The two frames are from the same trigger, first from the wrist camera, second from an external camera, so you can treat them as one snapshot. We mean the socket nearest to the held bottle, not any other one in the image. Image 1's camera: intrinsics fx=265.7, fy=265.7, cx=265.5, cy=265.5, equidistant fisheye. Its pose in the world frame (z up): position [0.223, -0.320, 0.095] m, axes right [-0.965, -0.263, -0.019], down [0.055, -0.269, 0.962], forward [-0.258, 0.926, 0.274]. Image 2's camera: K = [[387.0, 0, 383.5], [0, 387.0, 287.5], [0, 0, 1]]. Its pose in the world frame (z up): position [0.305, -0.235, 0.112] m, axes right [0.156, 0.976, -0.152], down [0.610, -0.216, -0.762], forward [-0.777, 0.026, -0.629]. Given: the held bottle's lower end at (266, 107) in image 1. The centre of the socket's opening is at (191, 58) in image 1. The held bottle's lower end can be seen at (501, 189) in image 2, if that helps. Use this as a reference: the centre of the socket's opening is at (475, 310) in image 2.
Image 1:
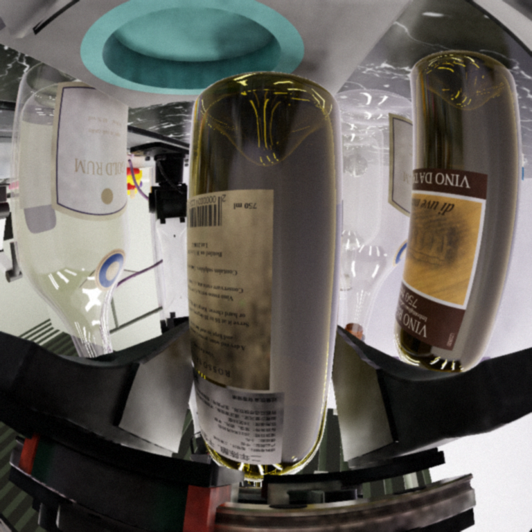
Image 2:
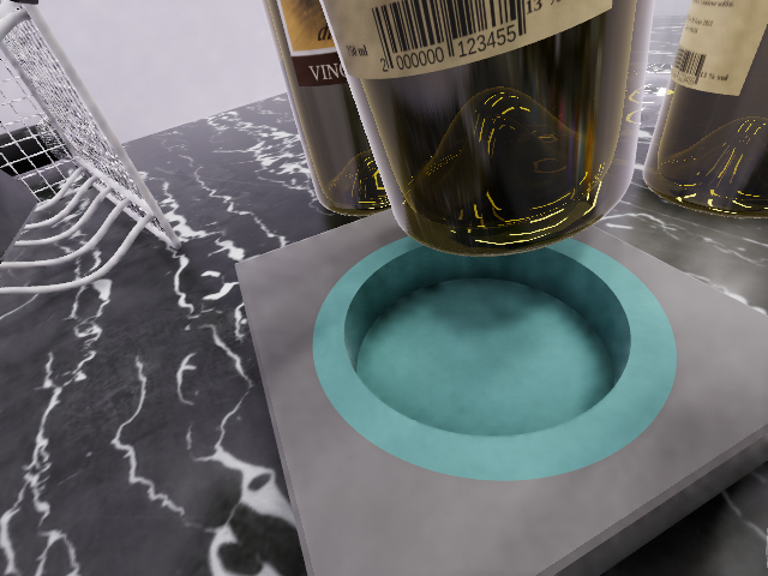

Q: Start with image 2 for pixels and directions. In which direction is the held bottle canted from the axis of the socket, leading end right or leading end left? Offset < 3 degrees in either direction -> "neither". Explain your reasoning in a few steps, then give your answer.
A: Leading end at (501, 189)
30 mm back along its center line: (491, 102)
If it were straight, that would be at (505, 96)
The difference has a component of 14.7 px left
At about 3.53 px/mm, that's 14.7 / 3.53 = 4.2 mm
Its back end leans asin(4.2 / 30) = 8° that way, so its leading end points right
Answer: right

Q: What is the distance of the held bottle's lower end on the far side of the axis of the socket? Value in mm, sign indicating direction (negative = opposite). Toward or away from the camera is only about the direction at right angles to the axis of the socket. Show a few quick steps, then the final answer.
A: Image 2: leading end at (501, 189), socket at (475, 310)
Image 1: leading end at (266, 107), socket at (191, 58)
Let g be the gap along the axis, d the offset away from image 2's camera, and s the offset to the right in image 2
s ≈ 7.1 mm
In image 2 it looks 42.1 mm out along the axis: 0.72 g + 0.69 d - 0.03 s = 42.1
In image 1 it looks 41.1 mm across the axis (right is positive): 0.94 d - 0.34 s = 41.1
Solving: g = 14.4 mm, d = 46.3 mm
Answer: 46.3

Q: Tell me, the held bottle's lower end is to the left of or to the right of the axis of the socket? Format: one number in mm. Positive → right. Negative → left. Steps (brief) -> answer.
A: Leading end at (501, 189), socket at (475, 310)
Gap along the axis ≈ 14.5 mm
Pushed straight in, it lands at (500, 225)
Its miss has a component of 22.5 px right
Scale that way ≈ 3.15 px/mm
Offset = 22.5 / 3.15 = 7.1 mm
Answer: 7.1

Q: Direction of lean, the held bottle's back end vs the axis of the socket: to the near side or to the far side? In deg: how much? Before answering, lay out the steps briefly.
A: Leading end at (501, 189)
30 mm back along its center line: (491, 102)
If it were straight, that would be at (505, 96)
The difference has a component of 2.9 px to the near side
At about 0.98 px/mm, that's 2.9 / 0.98 = 3.0 mm
Its back end leans asin(3.0 / 30) = 6° that way, so its leading end points to the far side
Answer: 6 degrees to the near side
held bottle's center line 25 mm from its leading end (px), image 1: (265, 149)
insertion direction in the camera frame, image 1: [0.02, -0.96, -0.27]
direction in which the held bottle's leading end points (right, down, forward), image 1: [0.02, -0.99, -0.11]
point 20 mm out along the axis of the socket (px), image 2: (475, 254)
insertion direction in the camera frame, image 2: [0.15, 0.76, 0.63]
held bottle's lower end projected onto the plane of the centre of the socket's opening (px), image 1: (267, 83)
